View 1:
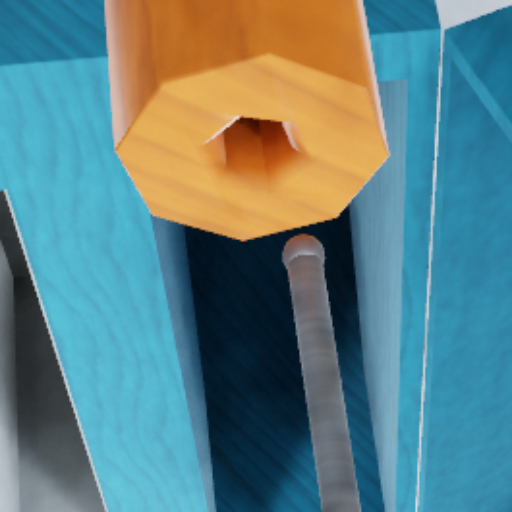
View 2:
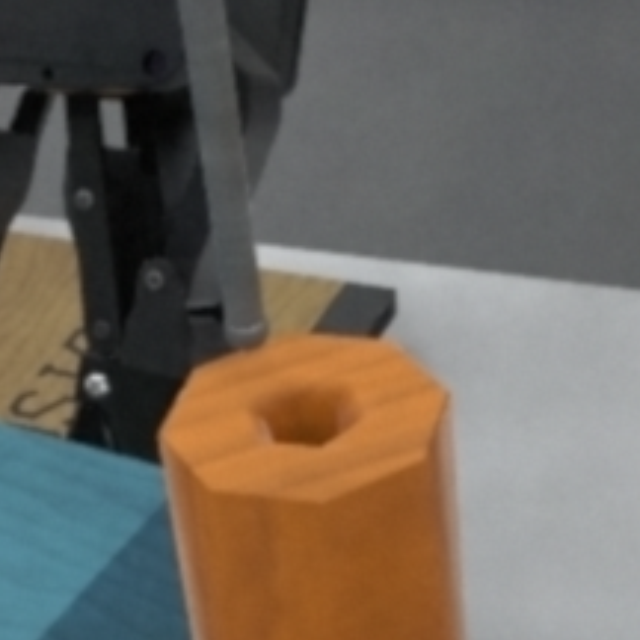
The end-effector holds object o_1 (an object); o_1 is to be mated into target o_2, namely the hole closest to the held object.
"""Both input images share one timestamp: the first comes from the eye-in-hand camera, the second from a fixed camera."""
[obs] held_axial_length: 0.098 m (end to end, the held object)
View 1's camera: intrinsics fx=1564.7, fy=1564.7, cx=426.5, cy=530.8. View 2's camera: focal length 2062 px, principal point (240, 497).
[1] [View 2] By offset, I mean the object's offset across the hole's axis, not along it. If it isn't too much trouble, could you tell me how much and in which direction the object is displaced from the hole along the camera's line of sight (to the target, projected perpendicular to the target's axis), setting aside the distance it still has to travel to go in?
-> 1.3 mm toward the camera
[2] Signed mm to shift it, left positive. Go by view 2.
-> -3.6 mm
